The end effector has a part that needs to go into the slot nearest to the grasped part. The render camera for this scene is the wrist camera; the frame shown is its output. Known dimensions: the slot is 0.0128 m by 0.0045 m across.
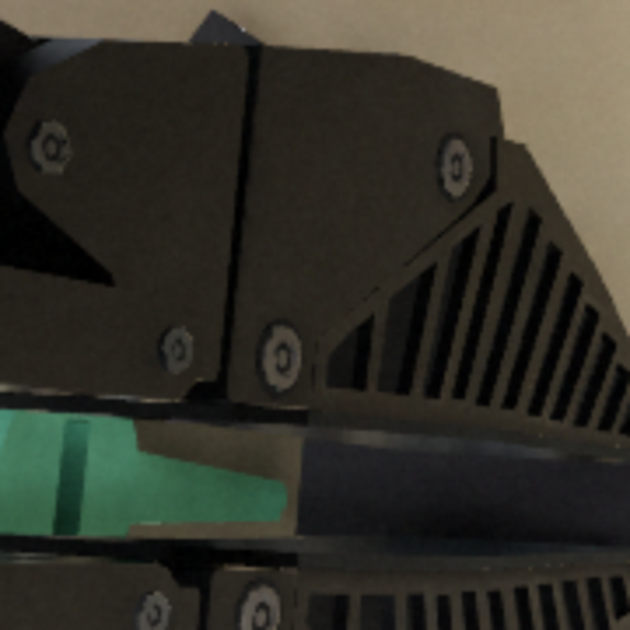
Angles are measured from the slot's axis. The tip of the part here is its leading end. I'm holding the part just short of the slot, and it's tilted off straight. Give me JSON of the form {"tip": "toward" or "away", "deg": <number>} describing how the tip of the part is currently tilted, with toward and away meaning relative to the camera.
{"tip": "toward", "deg": 6}
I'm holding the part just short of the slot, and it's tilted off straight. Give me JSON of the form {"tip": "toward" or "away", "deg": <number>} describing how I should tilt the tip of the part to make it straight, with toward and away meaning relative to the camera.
{"tip": "away", "deg": 6}
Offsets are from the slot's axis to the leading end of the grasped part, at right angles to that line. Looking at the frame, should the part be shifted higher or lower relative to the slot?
Lower
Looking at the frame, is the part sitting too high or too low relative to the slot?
Too high
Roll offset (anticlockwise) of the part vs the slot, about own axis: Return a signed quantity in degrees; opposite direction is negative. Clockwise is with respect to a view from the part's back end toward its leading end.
3
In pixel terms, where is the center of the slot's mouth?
[71, 481]
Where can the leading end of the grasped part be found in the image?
[301, 486]
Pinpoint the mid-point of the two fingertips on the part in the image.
[531, 500]
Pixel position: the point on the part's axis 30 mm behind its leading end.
[603, 504]
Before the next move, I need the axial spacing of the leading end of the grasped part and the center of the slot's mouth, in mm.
24 mm
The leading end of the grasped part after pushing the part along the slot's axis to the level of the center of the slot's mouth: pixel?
[69, 474]
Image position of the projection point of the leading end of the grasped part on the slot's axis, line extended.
[302, 493]
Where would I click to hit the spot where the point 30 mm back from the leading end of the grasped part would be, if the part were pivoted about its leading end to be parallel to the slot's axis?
[594, 501]
